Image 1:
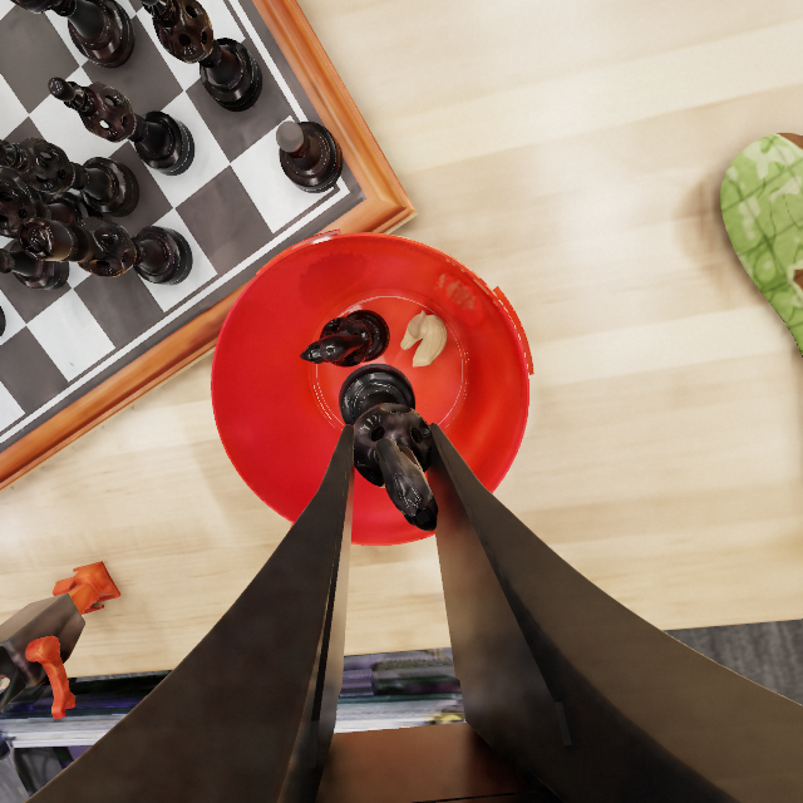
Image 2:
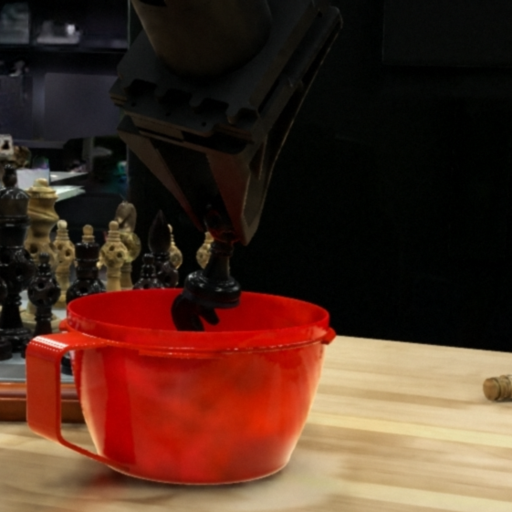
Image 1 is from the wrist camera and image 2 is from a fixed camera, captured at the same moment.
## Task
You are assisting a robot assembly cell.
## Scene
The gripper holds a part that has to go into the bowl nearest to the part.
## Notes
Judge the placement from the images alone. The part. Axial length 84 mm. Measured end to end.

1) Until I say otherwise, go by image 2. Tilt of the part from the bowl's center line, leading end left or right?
left
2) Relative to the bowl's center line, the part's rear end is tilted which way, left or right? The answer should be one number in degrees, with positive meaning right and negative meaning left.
9
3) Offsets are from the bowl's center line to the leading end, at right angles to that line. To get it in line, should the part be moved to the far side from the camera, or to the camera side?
To the far side from the camera, 1 mm.
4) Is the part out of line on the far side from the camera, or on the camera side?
On the camera side, 1 mm.
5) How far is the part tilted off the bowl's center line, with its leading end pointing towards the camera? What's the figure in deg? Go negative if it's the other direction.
-11
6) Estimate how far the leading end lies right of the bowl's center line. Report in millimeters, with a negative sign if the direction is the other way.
6
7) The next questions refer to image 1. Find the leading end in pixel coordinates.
(376, 400)
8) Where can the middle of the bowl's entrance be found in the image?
(365, 402)
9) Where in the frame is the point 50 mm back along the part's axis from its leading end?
(392, 450)
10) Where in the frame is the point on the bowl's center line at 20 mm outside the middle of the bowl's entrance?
(355, 414)
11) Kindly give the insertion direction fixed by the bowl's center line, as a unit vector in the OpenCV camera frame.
[0.09, -0.23, 0.97]
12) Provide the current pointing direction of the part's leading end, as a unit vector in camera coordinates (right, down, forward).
[-0.15, -0.30, 0.94]
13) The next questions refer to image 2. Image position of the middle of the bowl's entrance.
(198, 308)
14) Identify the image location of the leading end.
(211, 298)
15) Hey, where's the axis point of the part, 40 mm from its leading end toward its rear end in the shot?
(225, 226)
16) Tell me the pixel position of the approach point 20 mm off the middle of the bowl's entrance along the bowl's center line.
(199, 271)
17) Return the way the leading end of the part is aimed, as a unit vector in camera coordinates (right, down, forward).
[-0.20, 0.92, 0.33]
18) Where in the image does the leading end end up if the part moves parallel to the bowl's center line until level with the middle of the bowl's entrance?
(210, 309)
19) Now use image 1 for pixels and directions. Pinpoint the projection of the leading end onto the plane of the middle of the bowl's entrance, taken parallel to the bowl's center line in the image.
(378, 396)
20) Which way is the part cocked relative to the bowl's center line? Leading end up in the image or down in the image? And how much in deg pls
up, 4°
